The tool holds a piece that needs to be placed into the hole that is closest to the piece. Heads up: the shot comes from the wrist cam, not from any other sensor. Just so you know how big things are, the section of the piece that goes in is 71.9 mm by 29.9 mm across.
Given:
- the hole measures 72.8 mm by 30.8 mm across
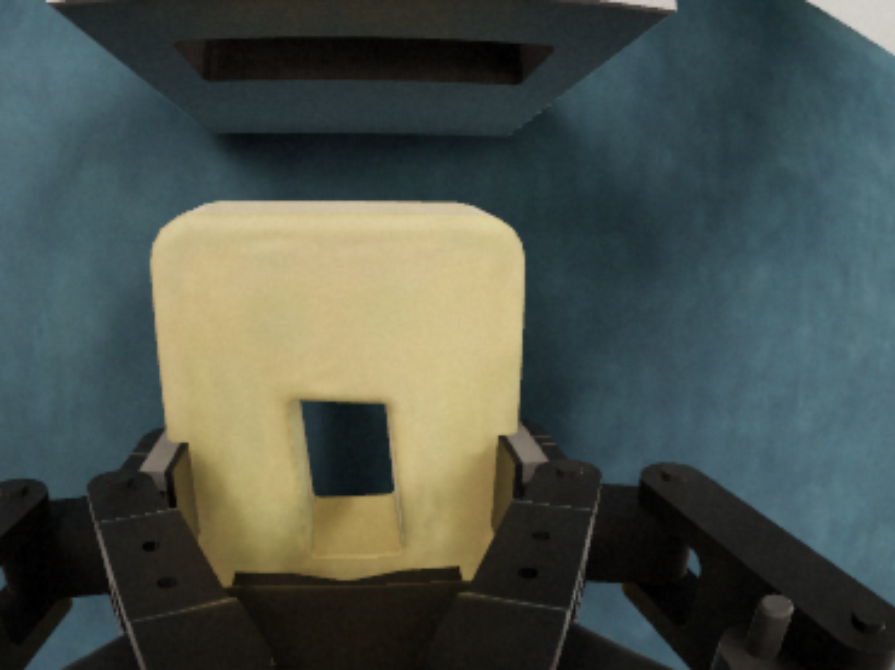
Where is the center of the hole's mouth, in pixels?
(363, 60)
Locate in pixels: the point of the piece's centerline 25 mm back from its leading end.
(337, 325)
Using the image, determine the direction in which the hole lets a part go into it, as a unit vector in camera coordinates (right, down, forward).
[0.01, -1.00, -0.02]
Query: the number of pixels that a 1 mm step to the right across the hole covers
4.9
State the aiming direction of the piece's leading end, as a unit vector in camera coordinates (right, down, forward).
[0.01, -0.98, -0.18]
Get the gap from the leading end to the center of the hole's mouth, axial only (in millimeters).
30.0 mm
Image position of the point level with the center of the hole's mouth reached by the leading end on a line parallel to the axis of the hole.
(339, 64)
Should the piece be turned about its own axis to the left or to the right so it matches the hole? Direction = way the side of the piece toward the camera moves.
left
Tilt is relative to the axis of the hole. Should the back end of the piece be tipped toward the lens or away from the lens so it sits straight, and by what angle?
Toward the lens, 9°
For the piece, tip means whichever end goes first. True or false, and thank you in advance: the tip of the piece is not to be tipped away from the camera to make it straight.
False
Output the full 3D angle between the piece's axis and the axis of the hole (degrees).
9°
